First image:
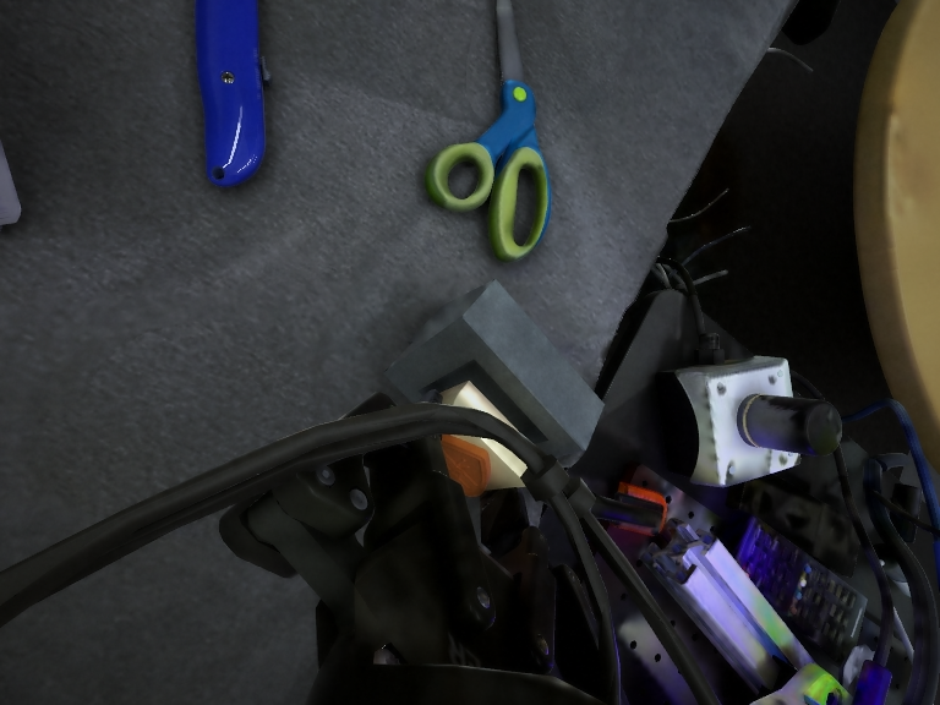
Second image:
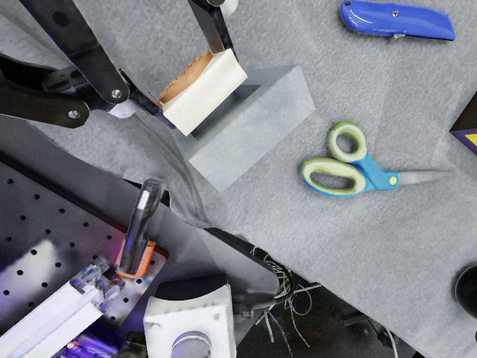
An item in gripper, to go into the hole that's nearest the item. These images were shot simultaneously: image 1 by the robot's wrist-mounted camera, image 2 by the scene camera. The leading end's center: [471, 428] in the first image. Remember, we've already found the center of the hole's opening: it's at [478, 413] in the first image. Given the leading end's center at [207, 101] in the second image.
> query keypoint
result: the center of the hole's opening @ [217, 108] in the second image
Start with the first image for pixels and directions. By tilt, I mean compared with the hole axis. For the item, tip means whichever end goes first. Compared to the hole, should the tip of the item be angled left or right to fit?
Right.
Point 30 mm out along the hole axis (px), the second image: [188, 68]
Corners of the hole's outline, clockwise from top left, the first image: [417, 390], [474, 358], [549, 440], [482, 457]
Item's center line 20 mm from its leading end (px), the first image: [453, 461]
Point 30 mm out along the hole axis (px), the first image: [448, 459]
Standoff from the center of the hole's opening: 7.1 mm
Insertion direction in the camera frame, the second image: [0.53, 0.62, 0.57]
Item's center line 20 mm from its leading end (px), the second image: [186, 76]
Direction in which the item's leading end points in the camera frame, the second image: [0.58, 0.57, 0.59]
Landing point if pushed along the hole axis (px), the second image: [213, 110]
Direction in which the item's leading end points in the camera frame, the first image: [0.42, -0.64, 0.64]
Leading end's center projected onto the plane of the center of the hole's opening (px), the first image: [478, 418]
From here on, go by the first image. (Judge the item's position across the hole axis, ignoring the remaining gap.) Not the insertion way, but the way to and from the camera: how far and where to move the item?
3.7 mm closer to the camera
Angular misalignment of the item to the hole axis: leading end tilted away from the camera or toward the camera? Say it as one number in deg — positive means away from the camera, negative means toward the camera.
0
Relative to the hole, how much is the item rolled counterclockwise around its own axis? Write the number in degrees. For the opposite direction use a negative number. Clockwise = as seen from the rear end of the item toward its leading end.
-3
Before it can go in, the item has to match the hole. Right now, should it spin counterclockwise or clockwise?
counterclockwise
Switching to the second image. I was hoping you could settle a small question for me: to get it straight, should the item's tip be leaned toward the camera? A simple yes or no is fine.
Yes
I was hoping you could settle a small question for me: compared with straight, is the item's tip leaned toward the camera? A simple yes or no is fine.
No
